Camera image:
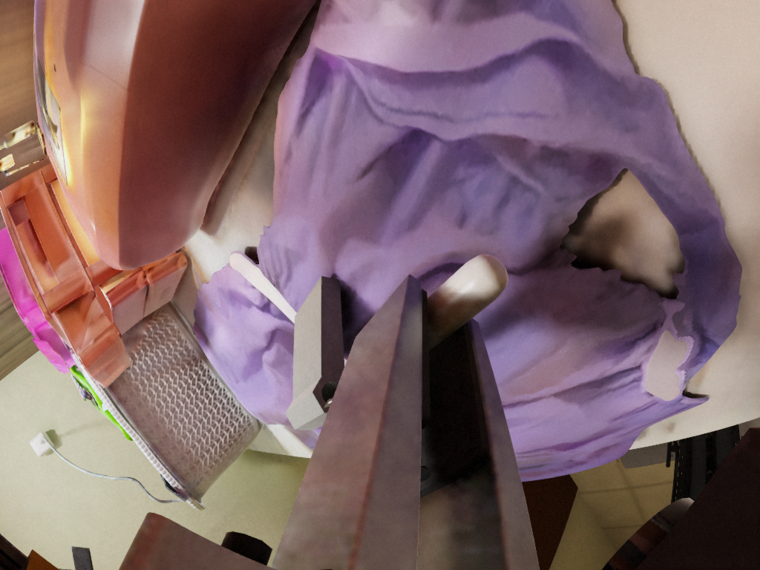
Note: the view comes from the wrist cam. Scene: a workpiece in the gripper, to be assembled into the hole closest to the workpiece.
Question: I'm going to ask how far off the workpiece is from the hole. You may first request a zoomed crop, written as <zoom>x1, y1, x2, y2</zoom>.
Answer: <zoom>260, 360, 370, 470</zoom>
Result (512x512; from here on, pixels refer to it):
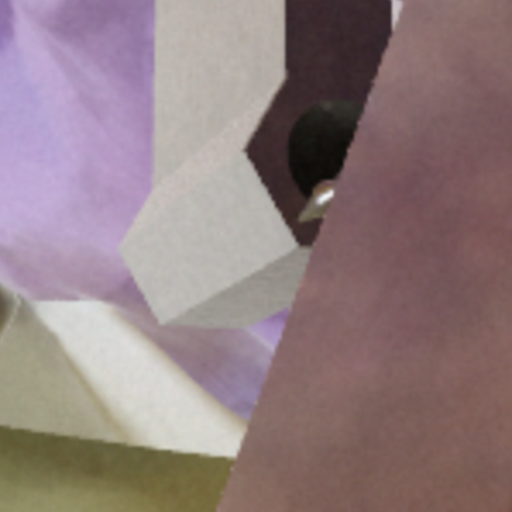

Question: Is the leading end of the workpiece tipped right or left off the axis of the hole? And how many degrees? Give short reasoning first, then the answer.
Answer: Leading end at (299, 220)
10 mm back along its center line: (353, 179)
If it were straight, that would be at (343, 193)
The difference has a component of 9.9 px right
At about 12.24 px/mm, that's 9.9 / 12.24 = 0.8 mm
Its tail end leans asin(0.8 / 10) = 5° that way, so its leading end points left
=> 5° left

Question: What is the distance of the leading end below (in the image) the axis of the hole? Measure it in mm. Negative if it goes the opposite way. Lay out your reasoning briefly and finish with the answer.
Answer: Leading end at (299, 220), hole at (345, 158)
Gap along the axis ≈ 2.8 mm
Pushed straight in, it lands at (288, 227)
Its miss has a component of 77.5 px toward the bottom of the picture
Scale that way ≈ 11.32 px/mm
Offset = 77.5 / 11.32 = 6.8 mm
=> 6.8

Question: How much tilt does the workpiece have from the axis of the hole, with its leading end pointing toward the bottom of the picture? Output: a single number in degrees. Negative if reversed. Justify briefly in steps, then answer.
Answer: Leading end at (299, 220)
10 mm back along its center line: (353, 179)
If it were straight, that would be at (343, 193)
The difference has a component of 16.1 px toward the top of the picture
At about 12.4 px/mm, that's 16.1 / 12.4 = 1.3 mm
Its tail end leans asin(1.3 / 10) = 7° that way, so its leading end points toward the bottom of the picture
=> 7

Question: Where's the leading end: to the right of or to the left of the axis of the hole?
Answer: left

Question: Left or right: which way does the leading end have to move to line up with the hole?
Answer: right

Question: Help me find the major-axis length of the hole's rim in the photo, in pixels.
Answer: 124

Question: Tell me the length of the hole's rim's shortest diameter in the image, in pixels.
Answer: 110

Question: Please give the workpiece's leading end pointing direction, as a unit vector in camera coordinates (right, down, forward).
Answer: [-0.53, 0.57, 0.62]

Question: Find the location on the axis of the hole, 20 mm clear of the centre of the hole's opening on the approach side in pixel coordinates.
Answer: (440, 93)
